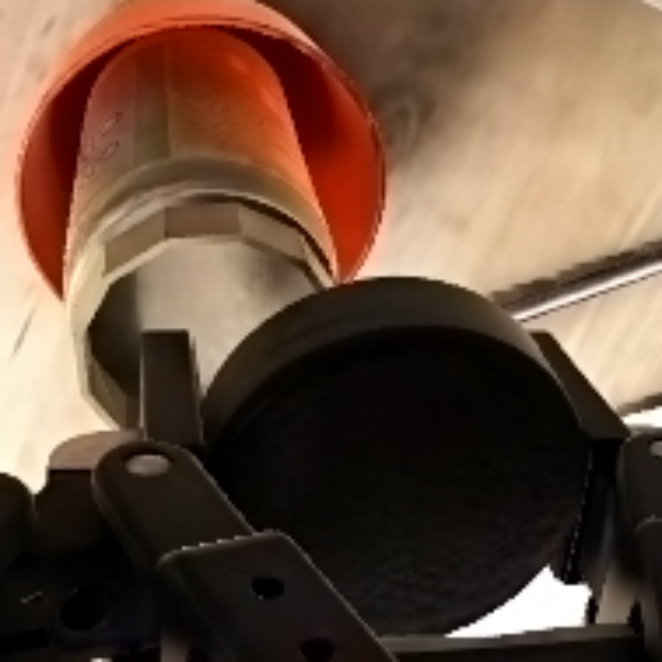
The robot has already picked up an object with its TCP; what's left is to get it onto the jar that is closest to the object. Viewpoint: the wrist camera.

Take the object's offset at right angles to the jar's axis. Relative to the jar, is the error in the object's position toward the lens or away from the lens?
Toward the lens
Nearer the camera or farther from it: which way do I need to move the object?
Farther from it.
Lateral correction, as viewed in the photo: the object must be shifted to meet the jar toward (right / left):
Left
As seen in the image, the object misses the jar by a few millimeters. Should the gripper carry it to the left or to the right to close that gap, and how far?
To the left, 21 mm
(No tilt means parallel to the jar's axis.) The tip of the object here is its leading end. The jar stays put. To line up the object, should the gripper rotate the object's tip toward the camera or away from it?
Rotate the tip 4° toward the camera.
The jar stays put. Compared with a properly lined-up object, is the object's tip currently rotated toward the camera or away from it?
The tip is rotated 4° away from the camera.
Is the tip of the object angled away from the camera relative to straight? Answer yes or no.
yes
